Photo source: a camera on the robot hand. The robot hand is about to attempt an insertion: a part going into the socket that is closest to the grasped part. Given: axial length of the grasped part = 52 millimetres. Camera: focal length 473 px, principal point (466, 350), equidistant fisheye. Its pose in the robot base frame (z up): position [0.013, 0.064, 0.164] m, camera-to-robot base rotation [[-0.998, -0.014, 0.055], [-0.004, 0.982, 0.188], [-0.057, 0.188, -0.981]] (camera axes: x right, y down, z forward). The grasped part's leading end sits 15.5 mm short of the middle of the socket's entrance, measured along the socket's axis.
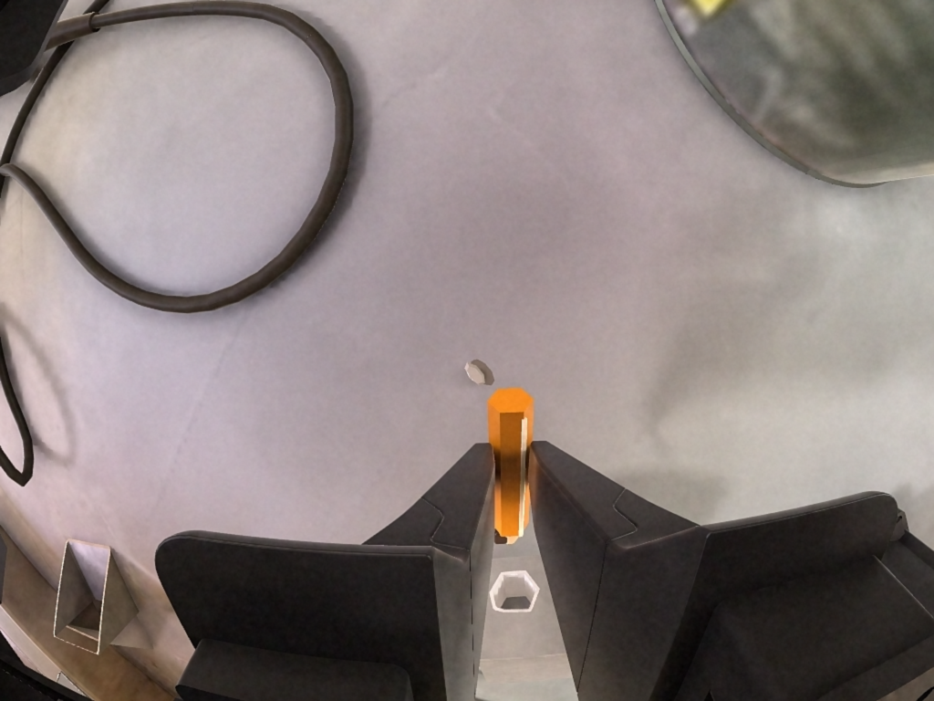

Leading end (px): (509, 545)
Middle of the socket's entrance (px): (514, 592)
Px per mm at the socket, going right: 3.3
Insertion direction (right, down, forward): [0.12, 0.78, 0.62]
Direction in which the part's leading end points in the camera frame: [0.05, 0.86, 0.51]
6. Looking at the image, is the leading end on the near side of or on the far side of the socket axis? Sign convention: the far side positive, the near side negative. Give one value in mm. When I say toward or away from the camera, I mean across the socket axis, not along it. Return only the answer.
+8.7
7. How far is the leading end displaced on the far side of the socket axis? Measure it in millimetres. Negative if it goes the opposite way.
+8.7
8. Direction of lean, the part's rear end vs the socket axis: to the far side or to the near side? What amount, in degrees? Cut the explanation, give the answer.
8 degrees to the far side
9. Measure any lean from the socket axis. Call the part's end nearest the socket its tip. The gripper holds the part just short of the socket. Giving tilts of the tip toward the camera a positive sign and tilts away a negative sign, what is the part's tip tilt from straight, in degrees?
+8°
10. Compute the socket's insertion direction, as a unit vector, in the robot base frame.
[-0.10, 0.88, -0.46]
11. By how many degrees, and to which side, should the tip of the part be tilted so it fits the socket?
4° to the right
